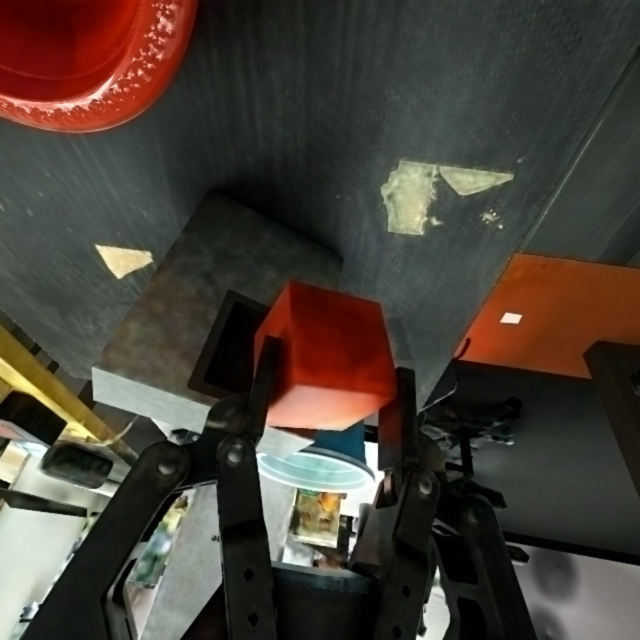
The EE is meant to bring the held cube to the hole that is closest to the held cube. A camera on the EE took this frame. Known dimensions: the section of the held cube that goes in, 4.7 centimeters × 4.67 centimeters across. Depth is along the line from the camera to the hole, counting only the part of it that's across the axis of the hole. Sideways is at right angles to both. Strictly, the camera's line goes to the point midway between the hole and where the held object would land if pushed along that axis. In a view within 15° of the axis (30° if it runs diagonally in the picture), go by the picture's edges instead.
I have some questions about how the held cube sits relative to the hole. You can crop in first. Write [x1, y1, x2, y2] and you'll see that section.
[130, 240, 440, 550]
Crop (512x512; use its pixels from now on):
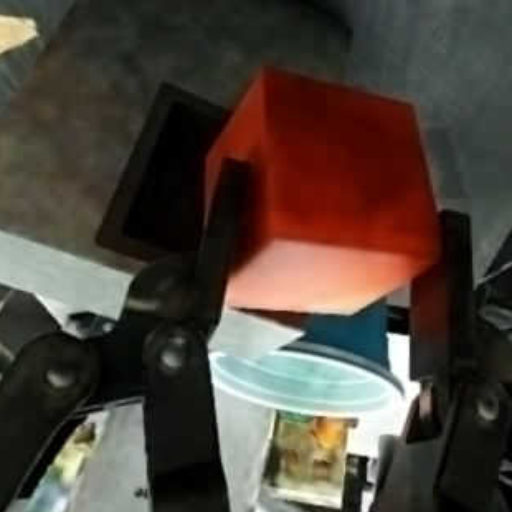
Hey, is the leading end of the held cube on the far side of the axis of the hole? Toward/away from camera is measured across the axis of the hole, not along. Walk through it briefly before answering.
Leading end at (276, 235), hole at (225, 191)
Gap along the axis ≈ 6.9 mm
Pushed straight in, it lands at (267, 243)
Its miss has a component of 7.8 px to the near side
Scale that way ≈ 2.71 px/mm
Offset = 7.8 / 2.71 = 2.9 mm
=> no
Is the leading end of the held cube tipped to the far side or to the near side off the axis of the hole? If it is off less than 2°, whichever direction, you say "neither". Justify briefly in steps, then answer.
If it were straight, the held cube would be seen about 33° from end-on
It's seen about 34° from end-on
Its tail end leans 34 - 33 = 1° to the far side, so its leading end points to the near side
=> neither
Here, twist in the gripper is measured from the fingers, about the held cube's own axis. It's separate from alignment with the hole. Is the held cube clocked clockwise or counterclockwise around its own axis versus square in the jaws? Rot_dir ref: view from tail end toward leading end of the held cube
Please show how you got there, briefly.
Across its leading end, its midline runs from (202, 226) to (342, 243)
Square in the fingers, that would run from (204, 211) to (343, 256)
So it's rolled about 11° counterclockwise
=> counterclockwise
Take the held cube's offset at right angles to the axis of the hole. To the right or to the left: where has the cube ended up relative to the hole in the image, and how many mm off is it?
To the right, 21.2 mm
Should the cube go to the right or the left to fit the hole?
It should go to the left.
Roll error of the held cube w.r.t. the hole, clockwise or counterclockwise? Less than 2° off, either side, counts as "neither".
counterclockwise
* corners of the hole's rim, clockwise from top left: (173, 99), (307, 158), (281, 291), (118, 233)
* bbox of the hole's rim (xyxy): [118, 99, 307, 291]
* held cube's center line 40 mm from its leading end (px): (341, 174)
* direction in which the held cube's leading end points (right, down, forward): [-0.46, 0.52, 0.72]
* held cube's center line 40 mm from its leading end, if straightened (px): (342, 176)
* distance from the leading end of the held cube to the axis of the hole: 21.4 mm
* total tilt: 1°
